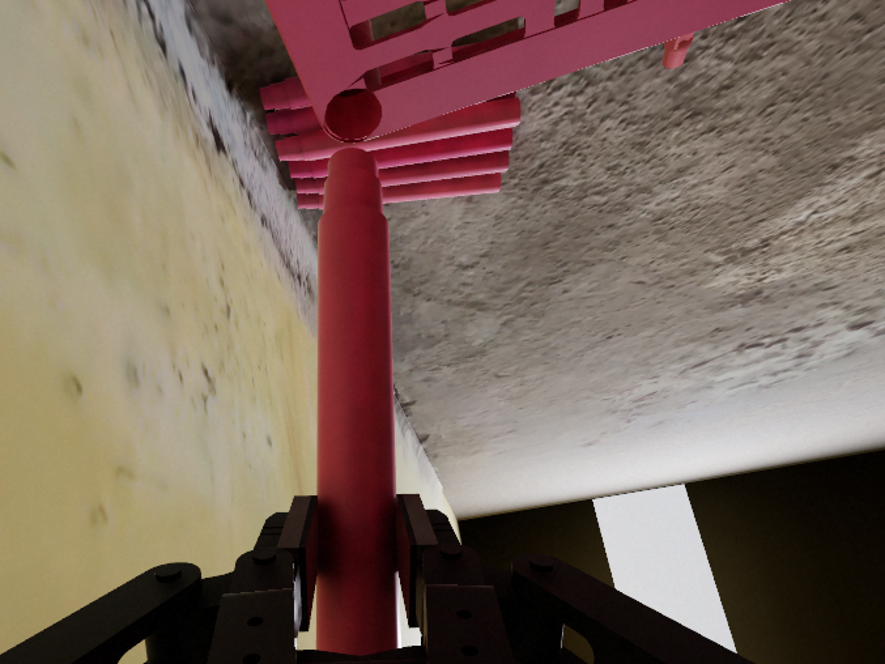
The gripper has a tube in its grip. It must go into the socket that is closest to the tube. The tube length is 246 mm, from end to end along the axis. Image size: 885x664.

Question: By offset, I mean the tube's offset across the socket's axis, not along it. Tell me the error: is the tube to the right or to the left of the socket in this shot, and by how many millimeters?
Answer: To the left, 3 millimeters

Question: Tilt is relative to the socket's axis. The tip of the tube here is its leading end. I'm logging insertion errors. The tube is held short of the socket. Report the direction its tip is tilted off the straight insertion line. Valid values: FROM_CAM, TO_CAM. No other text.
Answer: TO_CAM

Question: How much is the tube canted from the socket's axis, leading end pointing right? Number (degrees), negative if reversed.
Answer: +7.0
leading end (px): [352, 166]
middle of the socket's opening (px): [353, 115]
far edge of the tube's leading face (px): [356, 184]
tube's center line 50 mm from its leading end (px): [354, 294]
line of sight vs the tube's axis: 49.8°
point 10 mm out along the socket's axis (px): [357, 136]
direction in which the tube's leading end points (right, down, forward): [-0.02, -0.98, 0.22]
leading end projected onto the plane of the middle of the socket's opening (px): [345, 116]
